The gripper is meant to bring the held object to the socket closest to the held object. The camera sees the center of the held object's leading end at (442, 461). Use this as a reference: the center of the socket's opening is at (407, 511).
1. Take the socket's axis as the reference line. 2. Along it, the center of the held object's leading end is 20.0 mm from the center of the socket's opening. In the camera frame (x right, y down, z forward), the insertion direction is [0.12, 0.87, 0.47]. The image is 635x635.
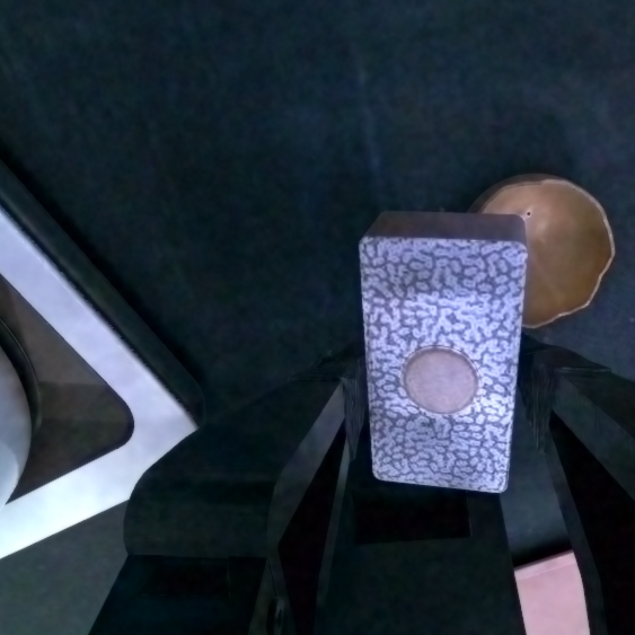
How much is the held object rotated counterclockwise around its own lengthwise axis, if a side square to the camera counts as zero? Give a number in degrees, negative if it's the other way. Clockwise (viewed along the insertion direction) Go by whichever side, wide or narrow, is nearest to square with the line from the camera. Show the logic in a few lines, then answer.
Across its leading end, its midline runs from (381, 455) to (505, 468)
Square to the camera, that would run from (380, 459) to (505, 464)
So it's rolled about 5° clockwise
Final answer: -5

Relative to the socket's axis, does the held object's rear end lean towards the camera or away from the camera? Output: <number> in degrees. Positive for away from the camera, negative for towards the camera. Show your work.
If it were straight, the held object would be seen about 48° from end-on
It's seen about 48° from end-on
Its rear end leans 48 - 48 = 0°
Final answer: 0

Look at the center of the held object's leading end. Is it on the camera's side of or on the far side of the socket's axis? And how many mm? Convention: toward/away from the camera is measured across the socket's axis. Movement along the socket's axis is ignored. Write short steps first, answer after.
Leading end at (442, 461), socket at (407, 511)
Gap along the axis ≈ 20.0 mm
Pushed straight in, it lands at (447, 511)
Its miss has a component of 4.5 px towards the camera
Scale that way ≈ 2.52 px/mm
Offset = 4.5 / 2.52 = 1.8 mm
Final answer: camera's side, 1.8 mm

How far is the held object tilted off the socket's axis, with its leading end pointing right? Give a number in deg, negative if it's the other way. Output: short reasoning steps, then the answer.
Leading end at (442, 461)
50 mm back along its center line: (445, 305)
If it were straight, that would be at (426, 307)
The difference has a component of 19.5 px right
At about 4.08 px/mm, that's 19.5 / 4.08 = 4.8 mm
Its rear end leans asin(4.8 / 50) = 6° that way, so its leading end points left
Final answer: -6

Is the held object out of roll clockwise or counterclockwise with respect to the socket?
clockwise

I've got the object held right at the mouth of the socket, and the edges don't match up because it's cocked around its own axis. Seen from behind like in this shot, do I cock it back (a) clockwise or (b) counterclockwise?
b

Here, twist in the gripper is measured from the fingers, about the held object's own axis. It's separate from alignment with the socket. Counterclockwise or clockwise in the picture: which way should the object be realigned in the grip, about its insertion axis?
counterclockwise

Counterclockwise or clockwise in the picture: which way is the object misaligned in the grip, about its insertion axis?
clockwise

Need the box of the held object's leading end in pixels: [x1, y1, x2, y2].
[373, 432, 505, 495]

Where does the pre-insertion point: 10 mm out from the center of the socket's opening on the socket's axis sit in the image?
(404, 487)

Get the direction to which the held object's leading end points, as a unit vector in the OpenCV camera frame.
[0.02, 0.88, 0.47]

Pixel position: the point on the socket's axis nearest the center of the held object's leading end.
(400, 462)
